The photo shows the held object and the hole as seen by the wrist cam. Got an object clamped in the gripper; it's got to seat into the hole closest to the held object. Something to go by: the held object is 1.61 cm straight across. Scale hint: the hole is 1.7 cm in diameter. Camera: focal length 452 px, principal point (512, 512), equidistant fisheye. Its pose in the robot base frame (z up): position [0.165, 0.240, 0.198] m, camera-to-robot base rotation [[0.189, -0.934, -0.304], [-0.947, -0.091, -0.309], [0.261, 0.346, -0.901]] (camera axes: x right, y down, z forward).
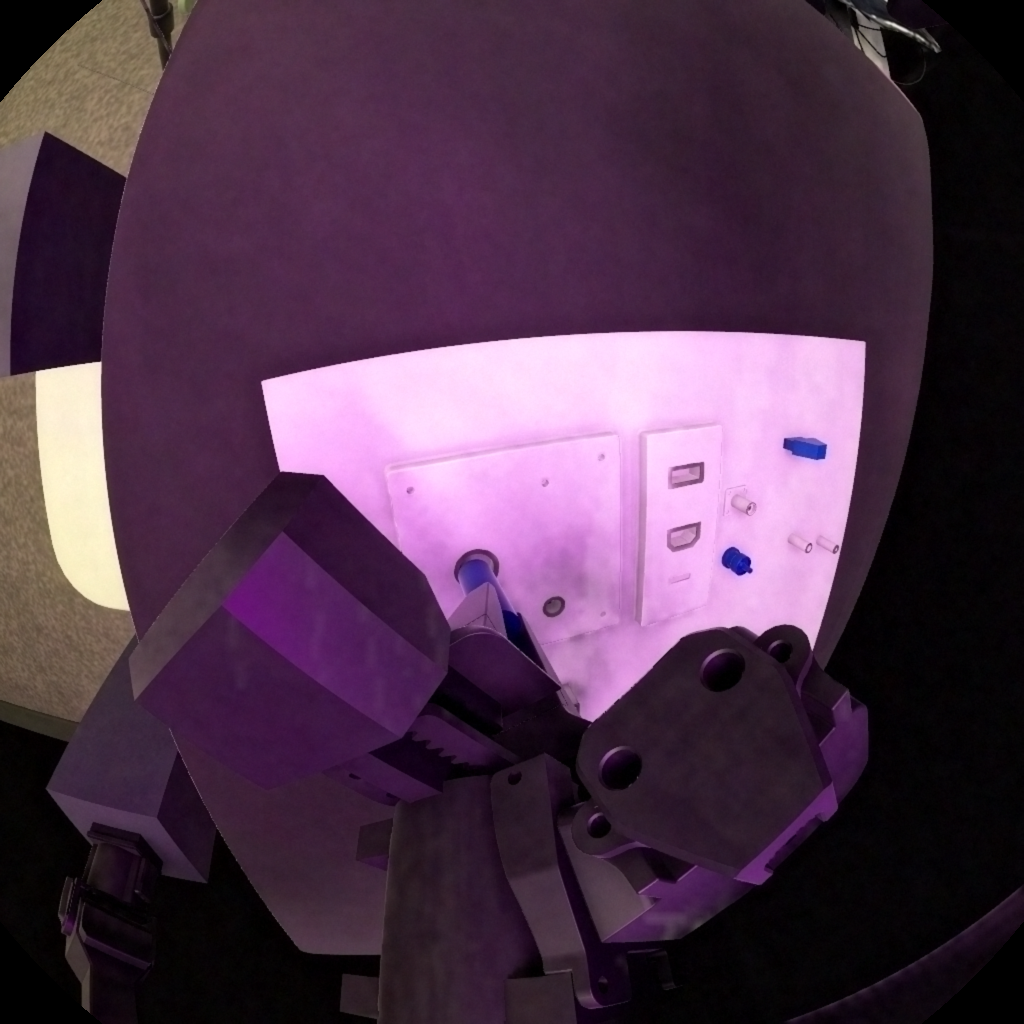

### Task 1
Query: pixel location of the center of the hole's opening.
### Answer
(476, 570)
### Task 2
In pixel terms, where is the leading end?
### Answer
(474, 574)
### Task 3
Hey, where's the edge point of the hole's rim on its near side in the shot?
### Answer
(470, 555)
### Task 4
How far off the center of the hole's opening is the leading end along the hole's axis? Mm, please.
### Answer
5 mm
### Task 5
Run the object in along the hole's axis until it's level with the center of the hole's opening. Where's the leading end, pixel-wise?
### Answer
(473, 569)
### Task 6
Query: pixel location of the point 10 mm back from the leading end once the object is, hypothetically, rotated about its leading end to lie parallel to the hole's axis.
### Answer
(479, 585)
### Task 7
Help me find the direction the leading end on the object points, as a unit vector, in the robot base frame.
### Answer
[-0.06, -0.01, -1.00]
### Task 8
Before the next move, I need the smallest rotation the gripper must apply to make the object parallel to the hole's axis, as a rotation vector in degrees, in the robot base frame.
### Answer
[0, -3, 0]
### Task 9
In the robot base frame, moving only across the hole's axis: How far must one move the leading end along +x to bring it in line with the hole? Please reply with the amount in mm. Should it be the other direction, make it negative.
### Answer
0
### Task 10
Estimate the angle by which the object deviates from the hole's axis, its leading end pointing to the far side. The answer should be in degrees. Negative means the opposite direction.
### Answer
3
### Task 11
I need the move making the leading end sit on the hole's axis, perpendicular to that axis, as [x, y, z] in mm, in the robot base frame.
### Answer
[0.1, -1.8, 0.0]
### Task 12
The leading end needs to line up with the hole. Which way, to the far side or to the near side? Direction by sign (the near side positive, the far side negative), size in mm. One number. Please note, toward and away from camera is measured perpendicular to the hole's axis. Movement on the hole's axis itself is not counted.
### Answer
-1
